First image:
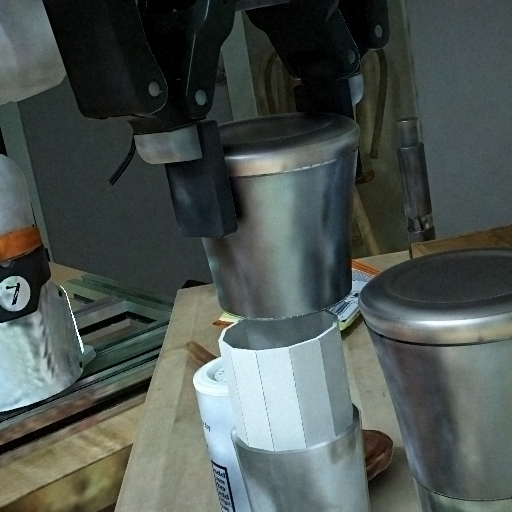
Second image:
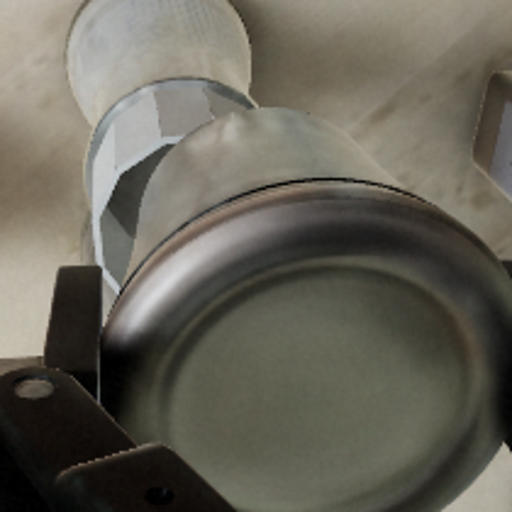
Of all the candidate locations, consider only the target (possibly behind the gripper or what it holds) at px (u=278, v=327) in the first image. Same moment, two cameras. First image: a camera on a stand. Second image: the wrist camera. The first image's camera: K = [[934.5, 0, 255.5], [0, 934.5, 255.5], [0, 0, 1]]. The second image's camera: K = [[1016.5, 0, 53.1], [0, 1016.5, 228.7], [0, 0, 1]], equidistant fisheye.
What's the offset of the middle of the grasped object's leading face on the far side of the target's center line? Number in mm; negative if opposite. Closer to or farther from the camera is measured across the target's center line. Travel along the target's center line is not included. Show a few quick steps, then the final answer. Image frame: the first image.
The first image: leading end at x=285, y=295, target at x=278, y=327
The second image: leading end at x=263, y=224, target at x=197, y=234
Let g be the gap along the axis, d the offset away from the first image's camera, and s the offset to the right in the first image
s ≈ 4.6 mm
In the first image it looks 11.2 mm out along the axis: 0.94 g + 0.34 d = 11.2
In the second image it looks 12.8 mm across the axis (right is positive): 0.86 d + 0.51 s = 12.8
Solving: g = 7.5 mm, d = 12.2 mm
Answer: 12.2

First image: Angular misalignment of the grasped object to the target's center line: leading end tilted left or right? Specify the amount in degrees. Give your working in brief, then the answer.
Leading end at x=285, y=295
50 mm back along its center line: x=268, y=160
If it were straight, that would be at x=261, y=160
The difference has a component of 6.5 px right
At about 2.88 px/mm, that's 6.5 / 2.88 = 2.3 mm
Its back end leans asin(2.3 / 50) = 3° that way, so its leading end points left
Answer: left, 3°

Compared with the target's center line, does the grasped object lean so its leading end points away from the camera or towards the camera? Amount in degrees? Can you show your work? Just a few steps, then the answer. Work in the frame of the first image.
If it were straight, the grasped object would be seen about 72° from end-on
It's seen about 70° from end-on
Its back end leans 72 - 70 = 2° towards the camera, so its leading end points away from the camera
Answer: away, 2°
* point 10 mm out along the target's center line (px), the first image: x=273, y=301
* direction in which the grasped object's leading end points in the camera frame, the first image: [0.13, 0.95, 0.30]
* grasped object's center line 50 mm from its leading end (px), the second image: x=308, y=367
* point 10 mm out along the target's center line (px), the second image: x=202, y=254
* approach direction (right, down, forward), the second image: [0.05, -0.37, 0.93]
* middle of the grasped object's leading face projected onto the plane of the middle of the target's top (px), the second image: x=257, y=210
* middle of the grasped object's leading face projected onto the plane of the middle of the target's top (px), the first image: x=289, y=314

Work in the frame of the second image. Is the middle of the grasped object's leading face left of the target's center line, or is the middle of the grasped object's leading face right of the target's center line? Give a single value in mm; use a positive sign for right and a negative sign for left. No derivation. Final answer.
12.9

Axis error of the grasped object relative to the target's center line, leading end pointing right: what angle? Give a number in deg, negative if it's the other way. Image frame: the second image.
1
